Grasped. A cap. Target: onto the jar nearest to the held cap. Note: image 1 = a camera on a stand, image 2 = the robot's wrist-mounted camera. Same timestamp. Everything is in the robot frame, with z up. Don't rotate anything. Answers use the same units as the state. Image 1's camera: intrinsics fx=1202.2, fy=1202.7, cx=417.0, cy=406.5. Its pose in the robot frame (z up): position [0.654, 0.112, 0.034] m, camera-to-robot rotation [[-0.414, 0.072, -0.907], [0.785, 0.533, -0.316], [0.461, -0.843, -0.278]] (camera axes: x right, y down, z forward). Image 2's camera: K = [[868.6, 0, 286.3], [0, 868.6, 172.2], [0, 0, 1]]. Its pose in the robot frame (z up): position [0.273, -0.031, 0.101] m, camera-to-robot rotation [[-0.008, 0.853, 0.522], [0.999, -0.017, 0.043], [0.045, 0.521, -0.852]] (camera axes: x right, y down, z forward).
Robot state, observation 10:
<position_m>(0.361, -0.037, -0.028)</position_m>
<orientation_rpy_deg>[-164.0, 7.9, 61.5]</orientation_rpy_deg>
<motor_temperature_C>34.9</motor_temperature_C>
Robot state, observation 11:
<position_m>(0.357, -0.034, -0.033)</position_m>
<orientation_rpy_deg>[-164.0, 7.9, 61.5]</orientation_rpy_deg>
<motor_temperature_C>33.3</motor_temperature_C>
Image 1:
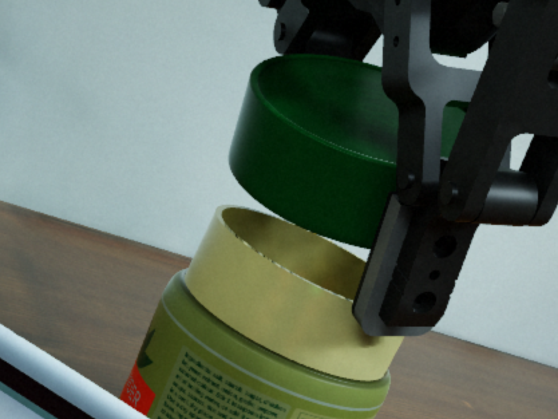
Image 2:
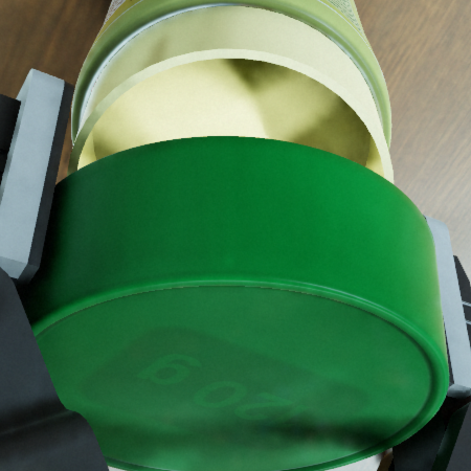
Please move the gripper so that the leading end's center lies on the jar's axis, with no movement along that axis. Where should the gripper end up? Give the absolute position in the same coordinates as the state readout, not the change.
(0.357, -0.034, -0.033)

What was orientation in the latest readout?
[-164.0, 7.9, 61.5]

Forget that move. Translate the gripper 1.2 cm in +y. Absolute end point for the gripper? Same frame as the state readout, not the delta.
(0.357, -0.022, -0.033)
